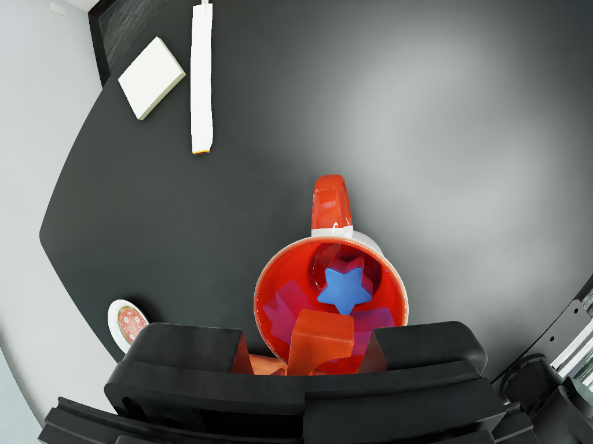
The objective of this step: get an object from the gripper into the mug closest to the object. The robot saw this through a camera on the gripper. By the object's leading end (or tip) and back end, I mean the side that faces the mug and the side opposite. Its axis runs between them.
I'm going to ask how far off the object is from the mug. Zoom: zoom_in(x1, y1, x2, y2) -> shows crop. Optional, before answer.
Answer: zoom_in(90, 84, 450, 444)
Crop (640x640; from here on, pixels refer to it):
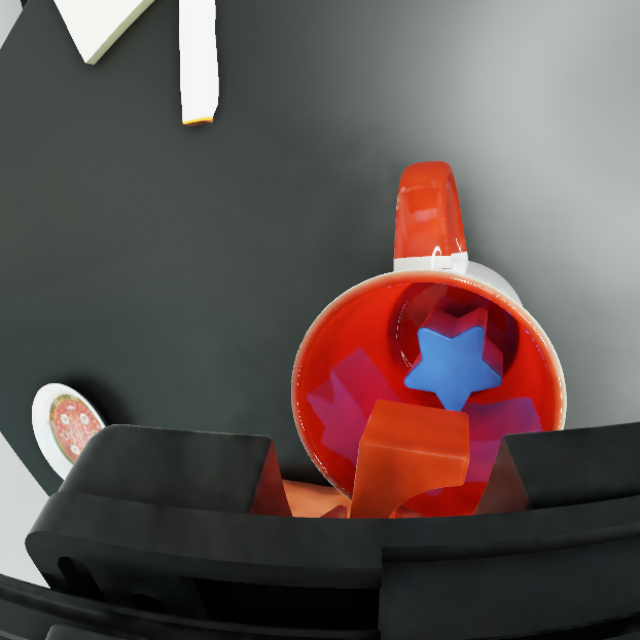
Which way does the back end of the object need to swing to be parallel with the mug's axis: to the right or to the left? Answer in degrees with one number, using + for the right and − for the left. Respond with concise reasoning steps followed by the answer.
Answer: Leading end at (408, 484)
10 mm back along its center line: (405, 500)
If it were straight, that would be at (403, 499)
The difference has a component of 2.8 px to the right
At about 3.16 px/mm, that's 2.8 / 3.16 = 0.9 mm
Its back end leans asin(0.9 / 10) = 5° that way, so its leading end points to the left
So: -5
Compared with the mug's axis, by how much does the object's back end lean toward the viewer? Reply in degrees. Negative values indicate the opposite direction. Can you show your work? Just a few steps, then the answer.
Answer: Leading end at (408, 484)
10 mm back along its center line: (405, 500)
If it were straight, that would be at (403, 499)
The difference has a component of 0.0 px toward the viewer
At about 2.57 px/mm, that's 0.0 / 2.57 = 0.0 mm
Its back end leans asin(0.0 / 10) = 0° that way
So: 0
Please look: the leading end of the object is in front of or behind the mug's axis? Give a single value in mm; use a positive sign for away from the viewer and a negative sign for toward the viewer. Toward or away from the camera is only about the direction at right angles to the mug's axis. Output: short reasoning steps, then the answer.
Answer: Leading end at (408, 484), mug at (423, 411)
Gap along the axis ≈ 2.0 mm
Pushed straight in, it lands at (409, 481)
Its miss has a component of 70.8 px away from the viewer
Scale that way ≈ 2.67 px/mm
Offset = 70.8 / 2.67 = 26.5 mm
So: 26.5
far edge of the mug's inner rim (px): (384, 511)
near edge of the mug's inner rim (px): (466, 287)
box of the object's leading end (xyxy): [355, 397, 469, 557]
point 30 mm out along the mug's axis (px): (405, 453)
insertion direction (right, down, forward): [0.25, -0.08, 0.96]
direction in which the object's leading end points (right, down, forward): [0.17, -0.11, 0.98]
